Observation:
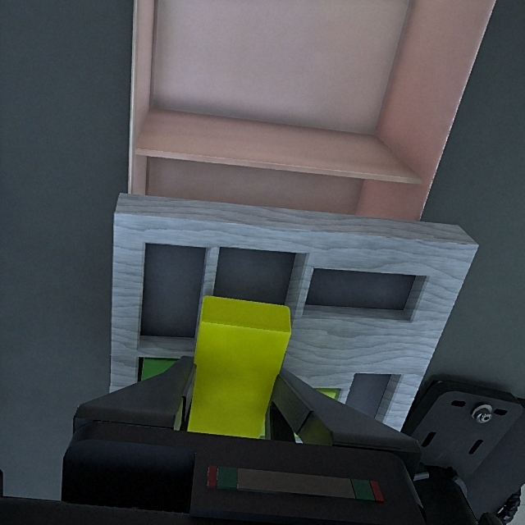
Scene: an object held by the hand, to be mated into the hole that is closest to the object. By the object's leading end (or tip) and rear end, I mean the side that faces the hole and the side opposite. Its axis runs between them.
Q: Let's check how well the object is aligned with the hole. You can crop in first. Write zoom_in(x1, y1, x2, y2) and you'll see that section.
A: zoom_in(110, 210, 390, 490)
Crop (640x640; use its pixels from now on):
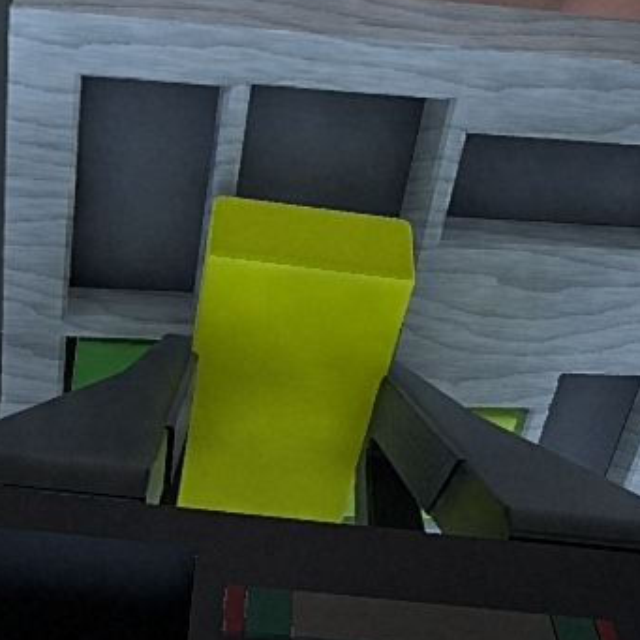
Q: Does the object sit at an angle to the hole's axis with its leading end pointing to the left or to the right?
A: right
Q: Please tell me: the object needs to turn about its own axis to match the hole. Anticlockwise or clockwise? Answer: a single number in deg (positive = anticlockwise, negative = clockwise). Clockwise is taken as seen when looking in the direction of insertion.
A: 0
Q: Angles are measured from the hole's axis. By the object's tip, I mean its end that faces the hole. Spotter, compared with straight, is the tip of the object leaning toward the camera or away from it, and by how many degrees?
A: Toward the camera, 6°
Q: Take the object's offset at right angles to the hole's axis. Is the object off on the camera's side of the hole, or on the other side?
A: the other side
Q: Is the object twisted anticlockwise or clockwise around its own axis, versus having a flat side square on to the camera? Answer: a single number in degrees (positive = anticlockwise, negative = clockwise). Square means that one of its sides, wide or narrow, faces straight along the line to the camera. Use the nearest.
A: -6
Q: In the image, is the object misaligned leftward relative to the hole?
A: Yes
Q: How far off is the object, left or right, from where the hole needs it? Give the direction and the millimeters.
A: 8.4 mm left
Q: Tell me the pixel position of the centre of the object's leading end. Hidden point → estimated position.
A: (285, 340)
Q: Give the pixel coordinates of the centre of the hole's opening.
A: (322, 253)
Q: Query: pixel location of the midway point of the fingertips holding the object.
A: (278, 383)
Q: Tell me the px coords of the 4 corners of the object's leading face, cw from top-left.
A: (214, 190), (412, 216), (342, 462), (177, 444)
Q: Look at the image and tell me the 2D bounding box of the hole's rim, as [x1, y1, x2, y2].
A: [205, 83, 455, 393]
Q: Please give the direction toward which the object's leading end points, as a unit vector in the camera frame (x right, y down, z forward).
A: [0.00, -0.61, 0.79]
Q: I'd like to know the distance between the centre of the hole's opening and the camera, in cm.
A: 19.6 cm
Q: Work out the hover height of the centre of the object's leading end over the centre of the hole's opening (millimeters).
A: 13.7 mm
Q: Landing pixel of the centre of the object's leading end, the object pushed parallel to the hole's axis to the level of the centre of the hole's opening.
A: (277, 285)
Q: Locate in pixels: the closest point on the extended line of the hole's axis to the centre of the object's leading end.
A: (333, 306)
